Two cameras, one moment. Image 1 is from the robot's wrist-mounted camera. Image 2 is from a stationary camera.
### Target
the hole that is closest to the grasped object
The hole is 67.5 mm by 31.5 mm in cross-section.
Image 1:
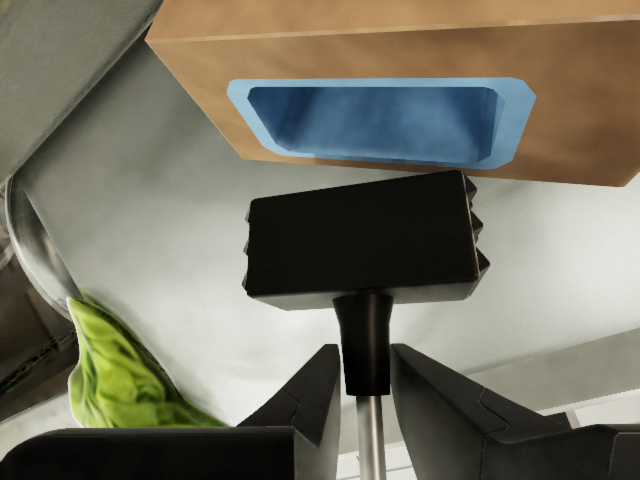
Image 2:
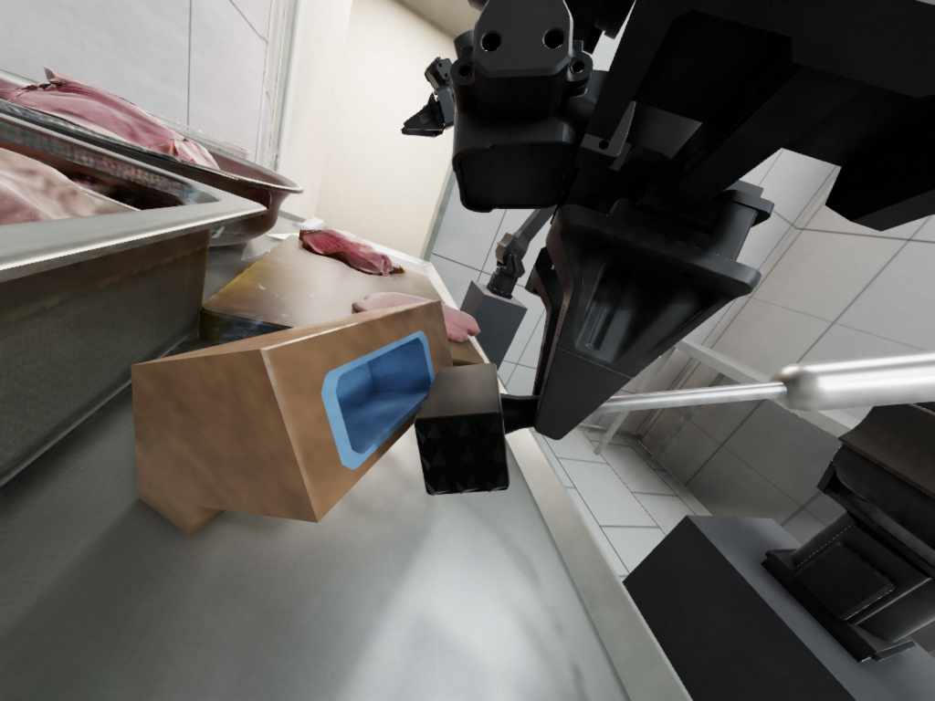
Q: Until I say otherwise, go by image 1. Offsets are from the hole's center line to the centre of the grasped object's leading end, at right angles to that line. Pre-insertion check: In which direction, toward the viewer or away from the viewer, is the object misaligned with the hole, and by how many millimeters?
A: Away from the viewer, 16 mm
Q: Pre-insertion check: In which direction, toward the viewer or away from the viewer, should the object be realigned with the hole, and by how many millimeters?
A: Toward the viewer, 16 mm
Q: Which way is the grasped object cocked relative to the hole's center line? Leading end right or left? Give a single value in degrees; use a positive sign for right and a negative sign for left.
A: -15
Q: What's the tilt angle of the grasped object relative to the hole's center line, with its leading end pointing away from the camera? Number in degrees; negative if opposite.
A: 1
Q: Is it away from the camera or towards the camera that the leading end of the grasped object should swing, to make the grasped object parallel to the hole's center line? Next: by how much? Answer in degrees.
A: towards, 1°
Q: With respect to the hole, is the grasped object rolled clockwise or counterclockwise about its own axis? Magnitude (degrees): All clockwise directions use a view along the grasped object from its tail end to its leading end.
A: 0°
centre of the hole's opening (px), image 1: [367, 126]
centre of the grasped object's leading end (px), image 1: [357, 203]
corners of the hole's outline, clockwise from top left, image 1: [239, 86], [509, 86], [487, 164], [280, 151]
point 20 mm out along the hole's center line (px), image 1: [352, 189]
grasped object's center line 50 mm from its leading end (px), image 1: [367, 374]
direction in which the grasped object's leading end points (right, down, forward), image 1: [-0.02, -0.95, 0.32]
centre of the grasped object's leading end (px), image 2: [433, 419]
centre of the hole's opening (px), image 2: [394, 385]
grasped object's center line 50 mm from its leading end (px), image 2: [549, 409]
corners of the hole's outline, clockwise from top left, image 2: [331, 378], [421, 335], [432, 389], [355, 461]
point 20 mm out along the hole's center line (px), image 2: [434, 383]
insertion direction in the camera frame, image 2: [-0.94, 0.09, 0.34]
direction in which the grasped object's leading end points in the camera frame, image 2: [-0.99, 0.11, 0.08]
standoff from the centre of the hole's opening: 17 mm
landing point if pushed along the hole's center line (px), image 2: [400, 420]
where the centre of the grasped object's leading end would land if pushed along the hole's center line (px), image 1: [367, 157]
